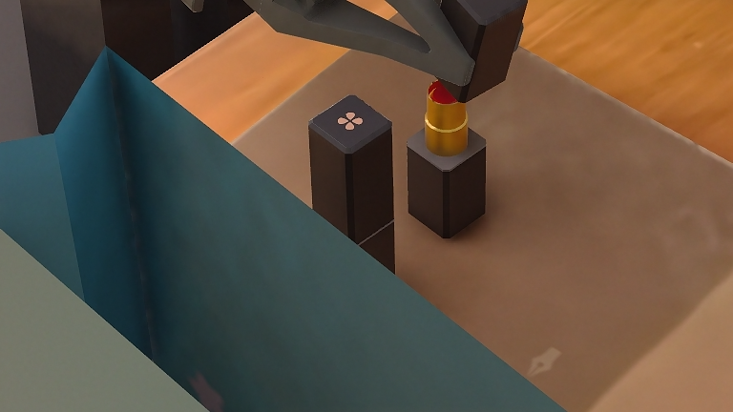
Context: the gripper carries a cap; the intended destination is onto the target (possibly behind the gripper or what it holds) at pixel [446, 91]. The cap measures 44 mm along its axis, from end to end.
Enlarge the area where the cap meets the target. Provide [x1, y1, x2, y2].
[360, 0, 550, 190]
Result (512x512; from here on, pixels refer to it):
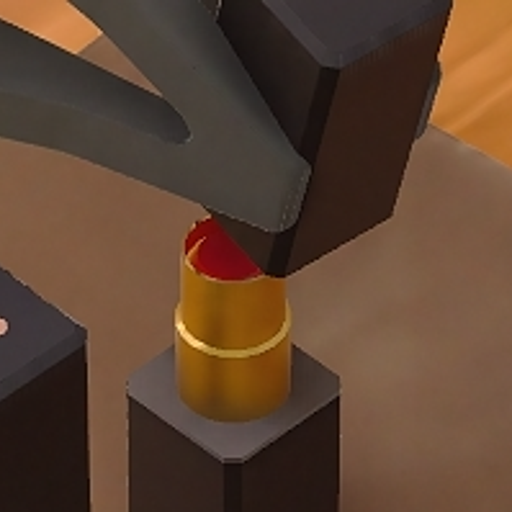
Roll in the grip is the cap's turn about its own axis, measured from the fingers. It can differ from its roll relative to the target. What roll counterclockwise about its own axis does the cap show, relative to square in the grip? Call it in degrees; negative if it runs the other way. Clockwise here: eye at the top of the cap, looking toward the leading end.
-5
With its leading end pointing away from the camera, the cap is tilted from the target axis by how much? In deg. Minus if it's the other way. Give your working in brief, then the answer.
Leading end at (285, 190)
30 mm back along its center line: (325, 42)
If it were straight, that would be at (286, 8)
The difference has a component of 29.3 px toward the camera
At about 5.59 px/mm, that's 29.3 / 5.59 = 5.2 mm
Its top leans asin(5.2 / 30) = 10° that way, so its leading end points away from the camera
So: +10
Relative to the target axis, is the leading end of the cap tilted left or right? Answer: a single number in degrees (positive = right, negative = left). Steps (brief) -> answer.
Leading end at (285, 190)
30 mm back along its center line: (325, 42)
If it were straight, that would be at (286, 8)
The difference has a component of 38.8 px right
At about 8.33 px/mm, that's 38.8 / 8.33 = 4.7 mm
Its top leans asin(4.7 / 30) = 9° that way, so its leading end points left
So: -9
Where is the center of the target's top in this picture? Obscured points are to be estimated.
(233, 247)
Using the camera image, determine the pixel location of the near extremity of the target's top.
(233, 284)
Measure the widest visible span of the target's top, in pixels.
107 px
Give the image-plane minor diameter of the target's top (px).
73 px
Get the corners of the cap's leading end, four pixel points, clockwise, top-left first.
(168, 169), (297, 96), (402, 211), (273, 284)
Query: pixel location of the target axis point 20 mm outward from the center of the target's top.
(232, 128)
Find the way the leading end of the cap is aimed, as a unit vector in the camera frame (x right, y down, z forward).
[-0.13, 0.55, 0.82]
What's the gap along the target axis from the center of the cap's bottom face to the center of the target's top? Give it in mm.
8.5 mm
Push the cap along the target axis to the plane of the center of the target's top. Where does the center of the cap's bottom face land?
(285, 240)
